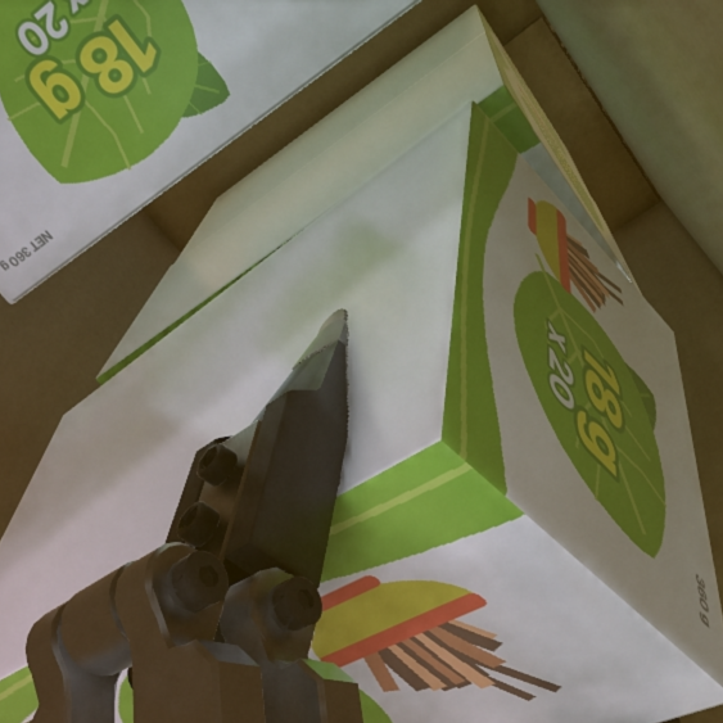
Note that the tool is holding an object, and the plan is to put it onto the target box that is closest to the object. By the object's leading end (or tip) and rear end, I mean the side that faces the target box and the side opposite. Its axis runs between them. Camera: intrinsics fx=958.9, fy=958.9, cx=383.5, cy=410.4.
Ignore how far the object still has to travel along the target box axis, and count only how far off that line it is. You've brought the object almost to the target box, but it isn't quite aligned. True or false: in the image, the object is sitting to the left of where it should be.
True
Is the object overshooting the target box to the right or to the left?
left
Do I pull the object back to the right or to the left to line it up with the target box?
right
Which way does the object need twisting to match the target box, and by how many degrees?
Clockwise, 5.2°
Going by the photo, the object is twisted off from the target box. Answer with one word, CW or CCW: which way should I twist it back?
CW
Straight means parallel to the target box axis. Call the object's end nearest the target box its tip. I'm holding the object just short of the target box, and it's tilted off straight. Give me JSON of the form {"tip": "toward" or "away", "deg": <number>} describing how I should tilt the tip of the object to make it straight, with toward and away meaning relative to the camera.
{"tip": "away", "deg": 15.3}
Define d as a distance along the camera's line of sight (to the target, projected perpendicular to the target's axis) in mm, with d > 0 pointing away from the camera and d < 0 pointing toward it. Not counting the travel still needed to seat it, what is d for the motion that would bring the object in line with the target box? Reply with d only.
6.6
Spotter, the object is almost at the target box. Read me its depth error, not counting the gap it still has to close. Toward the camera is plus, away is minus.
+6.6 mm
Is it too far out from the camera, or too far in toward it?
Too far in toward the camera, 6.6 mm.
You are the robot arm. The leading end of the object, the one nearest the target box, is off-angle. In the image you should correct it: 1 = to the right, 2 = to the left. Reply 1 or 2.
2
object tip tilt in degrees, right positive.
1.6
